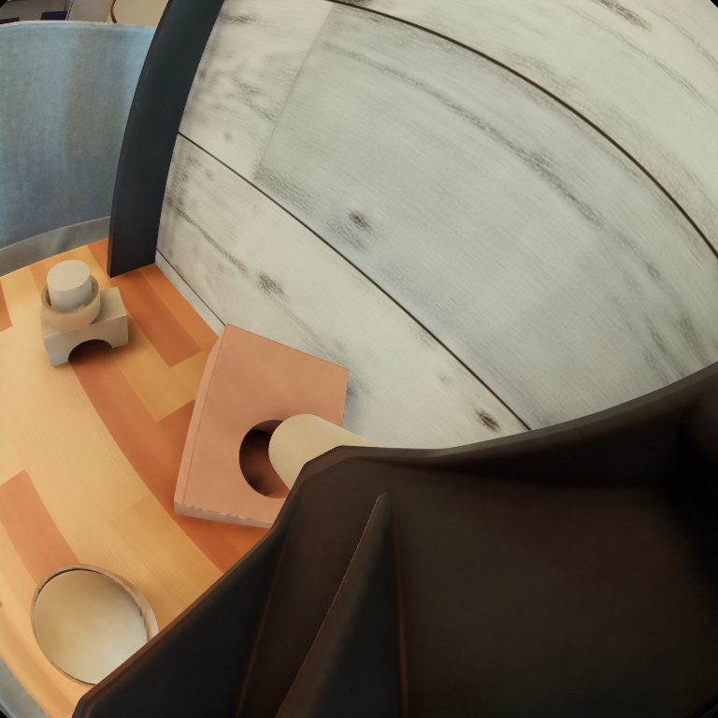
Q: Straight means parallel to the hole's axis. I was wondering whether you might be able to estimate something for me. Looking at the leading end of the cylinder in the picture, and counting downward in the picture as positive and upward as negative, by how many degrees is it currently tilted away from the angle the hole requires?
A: -18°

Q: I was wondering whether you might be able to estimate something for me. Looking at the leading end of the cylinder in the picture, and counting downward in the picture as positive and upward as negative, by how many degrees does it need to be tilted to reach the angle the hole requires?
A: +18°

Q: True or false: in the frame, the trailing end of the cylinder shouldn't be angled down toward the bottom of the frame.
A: True

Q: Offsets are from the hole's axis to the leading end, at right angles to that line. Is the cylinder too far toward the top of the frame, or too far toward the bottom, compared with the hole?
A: Too far toward the top

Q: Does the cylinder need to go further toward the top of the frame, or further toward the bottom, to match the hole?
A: Further toward the bottom

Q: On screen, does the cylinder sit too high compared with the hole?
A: Yes

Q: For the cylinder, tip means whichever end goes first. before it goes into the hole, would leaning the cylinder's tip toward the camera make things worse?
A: no

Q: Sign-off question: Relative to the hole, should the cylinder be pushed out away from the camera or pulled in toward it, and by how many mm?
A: In toward the camera, 8 mm

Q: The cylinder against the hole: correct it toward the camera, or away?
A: toward the camera

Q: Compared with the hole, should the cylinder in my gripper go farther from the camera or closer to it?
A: It should go closer to the camera.
